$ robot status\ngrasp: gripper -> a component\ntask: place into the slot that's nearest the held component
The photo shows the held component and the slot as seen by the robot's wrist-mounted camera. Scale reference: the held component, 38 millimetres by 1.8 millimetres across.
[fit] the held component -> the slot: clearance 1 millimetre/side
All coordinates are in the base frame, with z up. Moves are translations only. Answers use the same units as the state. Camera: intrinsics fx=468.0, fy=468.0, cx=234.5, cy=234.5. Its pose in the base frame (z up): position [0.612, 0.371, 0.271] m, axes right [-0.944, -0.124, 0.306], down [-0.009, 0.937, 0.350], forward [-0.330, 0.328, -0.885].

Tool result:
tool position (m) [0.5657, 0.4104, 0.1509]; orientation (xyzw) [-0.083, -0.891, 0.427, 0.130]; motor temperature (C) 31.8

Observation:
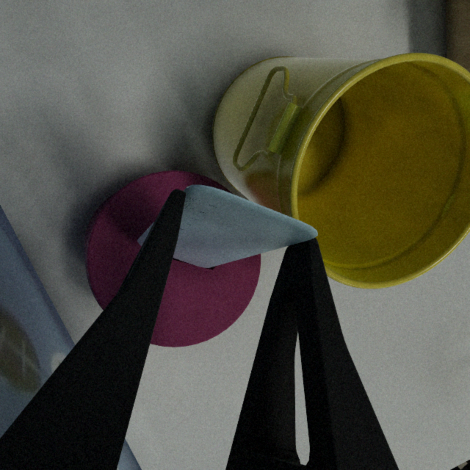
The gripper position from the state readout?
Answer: [0.5657, 0.4104, 0.1509]
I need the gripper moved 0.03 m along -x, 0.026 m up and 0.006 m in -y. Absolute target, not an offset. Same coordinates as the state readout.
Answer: [0.5357, 0.4044, 0.1769]
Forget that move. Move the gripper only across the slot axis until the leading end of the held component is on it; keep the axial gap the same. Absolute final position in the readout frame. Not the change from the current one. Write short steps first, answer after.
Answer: Now at [0.5657, 0.4104, 0.1509]
Move by [-0.0053, 0.0005, 0.0002]
x: 0.5657 - 0.0053 = 0.5604
y: 0.4104 + 0.0005 = 0.4109
z: 0.1509 + 0.0002 = 0.1511
Answer: [0.5604, 0.4109, 0.1511]
